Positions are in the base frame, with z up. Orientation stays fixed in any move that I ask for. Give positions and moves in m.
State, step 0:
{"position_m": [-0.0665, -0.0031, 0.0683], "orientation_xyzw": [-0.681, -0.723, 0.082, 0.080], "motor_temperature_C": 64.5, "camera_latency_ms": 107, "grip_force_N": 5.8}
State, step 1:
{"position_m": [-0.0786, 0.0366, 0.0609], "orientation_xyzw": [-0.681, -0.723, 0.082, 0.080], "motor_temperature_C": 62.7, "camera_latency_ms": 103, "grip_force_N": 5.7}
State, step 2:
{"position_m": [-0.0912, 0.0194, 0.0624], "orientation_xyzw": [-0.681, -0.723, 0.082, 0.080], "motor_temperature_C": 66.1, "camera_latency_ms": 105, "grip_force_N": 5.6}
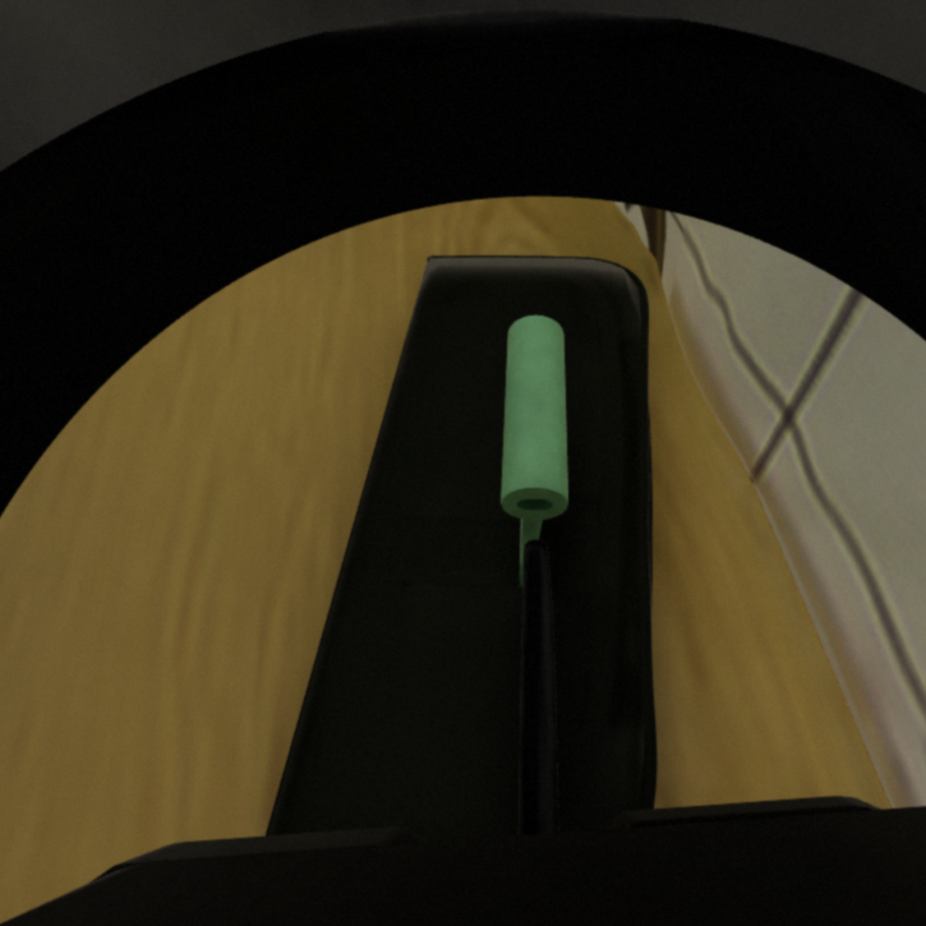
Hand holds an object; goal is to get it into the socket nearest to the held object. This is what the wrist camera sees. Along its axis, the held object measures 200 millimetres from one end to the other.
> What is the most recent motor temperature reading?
66.1 C

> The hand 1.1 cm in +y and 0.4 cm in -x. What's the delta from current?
[-0.0040, 0.0110, 0.0000]

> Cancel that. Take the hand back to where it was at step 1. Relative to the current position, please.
[0.0126, 0.0172, -0.0015]
